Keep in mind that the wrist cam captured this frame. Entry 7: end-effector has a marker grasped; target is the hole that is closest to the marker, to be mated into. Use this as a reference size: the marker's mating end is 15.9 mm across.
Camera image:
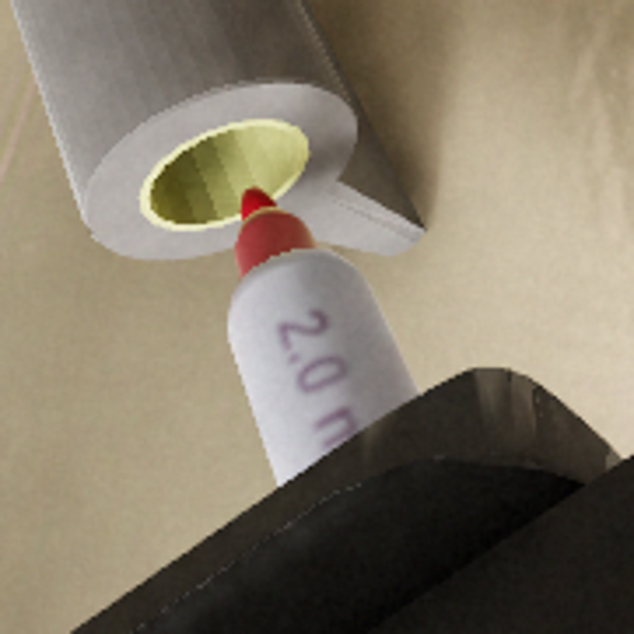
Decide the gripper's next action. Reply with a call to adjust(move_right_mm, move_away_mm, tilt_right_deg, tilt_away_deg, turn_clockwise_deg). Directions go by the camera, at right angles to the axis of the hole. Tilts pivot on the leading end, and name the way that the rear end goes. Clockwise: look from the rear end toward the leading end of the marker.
adjust(-2.0, -4.8, 1, 15, 0)
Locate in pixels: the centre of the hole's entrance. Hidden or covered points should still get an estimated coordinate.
[226, 177]
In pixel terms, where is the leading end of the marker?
[251, 192]
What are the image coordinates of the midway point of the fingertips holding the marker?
[411, 618]
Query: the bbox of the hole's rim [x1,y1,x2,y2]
[149, 126, 300, 225]
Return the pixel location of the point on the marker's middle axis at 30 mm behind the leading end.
[330, 387]
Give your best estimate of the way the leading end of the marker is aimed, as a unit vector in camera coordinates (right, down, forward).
[-0.32, -0.59, 0.74]
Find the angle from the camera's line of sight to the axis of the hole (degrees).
59 degrees
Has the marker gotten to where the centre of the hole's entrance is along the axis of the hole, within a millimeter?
Yes
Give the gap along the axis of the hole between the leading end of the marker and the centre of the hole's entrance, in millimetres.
0.3 mm
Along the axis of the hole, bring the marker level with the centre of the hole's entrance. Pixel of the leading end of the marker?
[250, 190]
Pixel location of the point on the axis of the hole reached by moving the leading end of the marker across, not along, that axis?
[227, 179]
